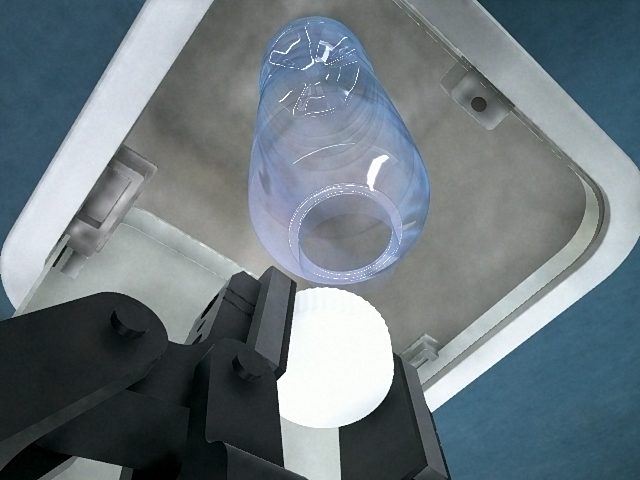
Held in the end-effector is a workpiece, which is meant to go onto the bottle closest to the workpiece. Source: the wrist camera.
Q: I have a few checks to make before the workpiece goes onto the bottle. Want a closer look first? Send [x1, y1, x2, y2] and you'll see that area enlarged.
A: [170, 100, 530, 460]
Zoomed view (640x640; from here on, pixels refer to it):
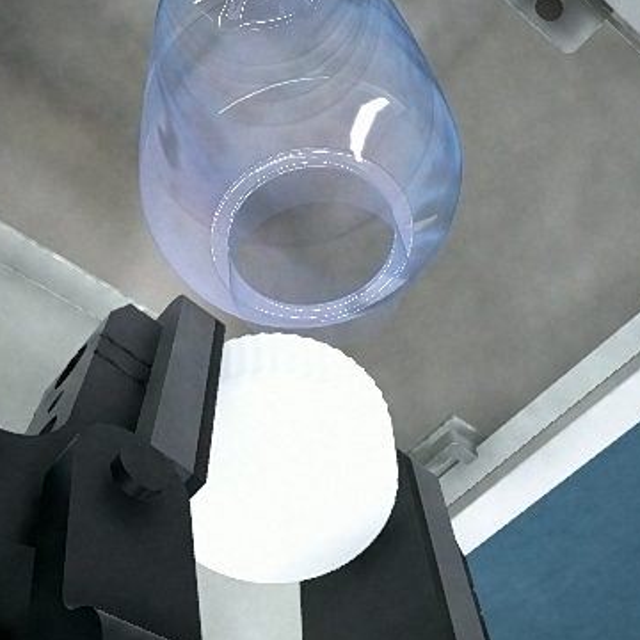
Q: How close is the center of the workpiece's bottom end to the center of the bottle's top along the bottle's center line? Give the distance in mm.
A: 26 mm
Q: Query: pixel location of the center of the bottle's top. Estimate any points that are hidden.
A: (312, 242)
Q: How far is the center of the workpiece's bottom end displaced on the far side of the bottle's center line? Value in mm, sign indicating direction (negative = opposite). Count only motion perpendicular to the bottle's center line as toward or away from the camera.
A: 13
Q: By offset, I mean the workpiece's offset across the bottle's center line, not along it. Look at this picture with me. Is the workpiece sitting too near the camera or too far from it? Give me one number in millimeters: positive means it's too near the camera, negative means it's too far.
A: -13 mm
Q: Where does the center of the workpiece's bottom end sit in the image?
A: (272, 437)
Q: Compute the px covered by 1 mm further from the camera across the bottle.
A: 5.6
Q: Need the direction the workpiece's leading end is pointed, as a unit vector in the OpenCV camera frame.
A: [0.01, -0.38, 0.93]
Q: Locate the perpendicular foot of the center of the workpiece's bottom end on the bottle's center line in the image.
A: (334, 353)
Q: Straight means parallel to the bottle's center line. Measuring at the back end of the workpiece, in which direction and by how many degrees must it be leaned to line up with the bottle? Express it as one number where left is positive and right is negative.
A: -3°
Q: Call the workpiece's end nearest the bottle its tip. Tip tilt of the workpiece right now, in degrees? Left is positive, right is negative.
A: -3°
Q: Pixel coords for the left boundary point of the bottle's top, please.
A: (210, 257)
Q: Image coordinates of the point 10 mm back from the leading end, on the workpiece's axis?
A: (272, 482)
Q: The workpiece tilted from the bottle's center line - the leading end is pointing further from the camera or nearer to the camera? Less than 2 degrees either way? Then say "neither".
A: further
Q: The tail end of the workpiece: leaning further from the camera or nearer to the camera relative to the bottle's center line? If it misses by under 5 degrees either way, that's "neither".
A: nearer
